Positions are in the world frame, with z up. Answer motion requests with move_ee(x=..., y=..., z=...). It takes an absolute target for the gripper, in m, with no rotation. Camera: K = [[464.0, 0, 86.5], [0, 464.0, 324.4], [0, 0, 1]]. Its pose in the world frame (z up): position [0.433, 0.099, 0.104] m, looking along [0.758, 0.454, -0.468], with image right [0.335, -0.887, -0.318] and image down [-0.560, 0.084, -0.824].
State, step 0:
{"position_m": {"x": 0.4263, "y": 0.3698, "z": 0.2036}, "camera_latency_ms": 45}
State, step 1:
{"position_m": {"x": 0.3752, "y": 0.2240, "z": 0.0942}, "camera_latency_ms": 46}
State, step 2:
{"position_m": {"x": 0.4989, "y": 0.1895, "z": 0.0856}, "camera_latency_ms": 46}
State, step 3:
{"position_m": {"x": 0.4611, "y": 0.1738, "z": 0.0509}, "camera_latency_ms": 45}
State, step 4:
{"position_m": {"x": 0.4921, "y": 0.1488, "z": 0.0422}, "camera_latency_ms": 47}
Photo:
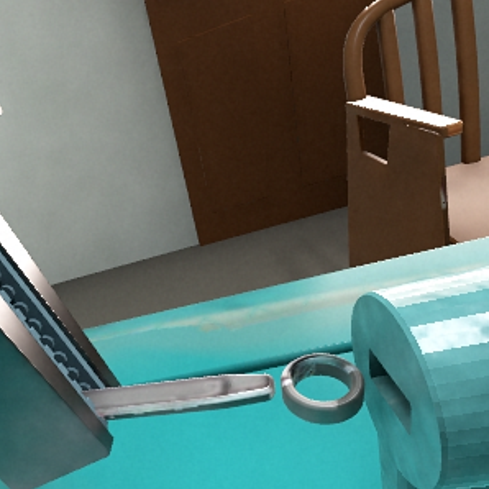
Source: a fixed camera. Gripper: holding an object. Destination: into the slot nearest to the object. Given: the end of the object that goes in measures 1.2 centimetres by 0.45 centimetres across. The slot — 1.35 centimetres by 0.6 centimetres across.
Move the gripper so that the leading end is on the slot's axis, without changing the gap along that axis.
move_ee(x=0.4863, y=0.1473, z=0.0458)
